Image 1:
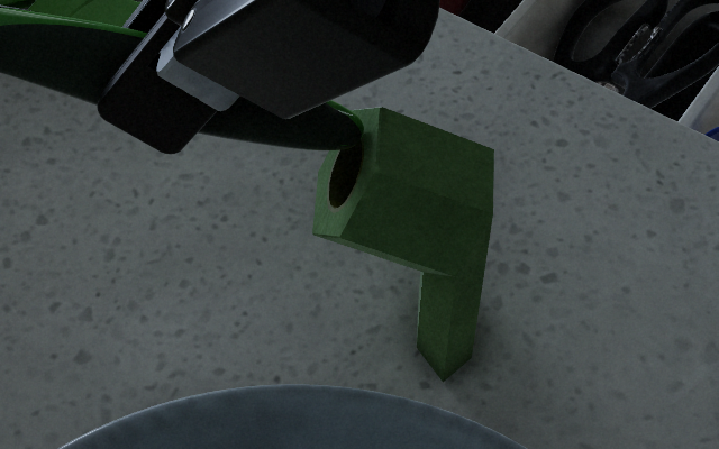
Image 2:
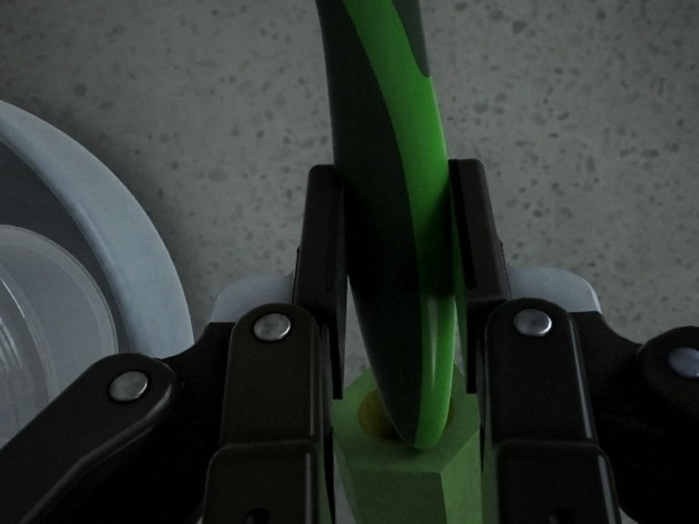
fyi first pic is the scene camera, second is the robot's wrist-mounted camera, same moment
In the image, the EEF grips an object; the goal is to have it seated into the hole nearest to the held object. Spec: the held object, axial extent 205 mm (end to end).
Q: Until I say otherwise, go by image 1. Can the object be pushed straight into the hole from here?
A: Not yet. Tilt the object's tail end 5° toward the top of the picture and 5° to the near side, pivoting on its leading end. Move the object 10.1 mm toward the bottom of the picture and 4.2 mm to the far side. Then guide it straight in.
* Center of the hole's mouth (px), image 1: (345,171)
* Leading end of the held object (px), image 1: (363,134)
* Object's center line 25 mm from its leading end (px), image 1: (265,109)
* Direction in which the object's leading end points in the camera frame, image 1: [0.93, 0.23, 0.28]
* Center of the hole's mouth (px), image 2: (405,411)
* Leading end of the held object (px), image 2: (423,443)
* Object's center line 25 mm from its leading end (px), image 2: (410,346)
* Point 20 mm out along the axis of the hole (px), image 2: (394,344)
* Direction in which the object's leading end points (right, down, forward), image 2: [0.15, 0.88, 0.45]
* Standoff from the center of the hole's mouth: 0.5 mm
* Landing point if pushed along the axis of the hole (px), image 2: (423,445)
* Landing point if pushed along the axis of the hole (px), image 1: (365,135)
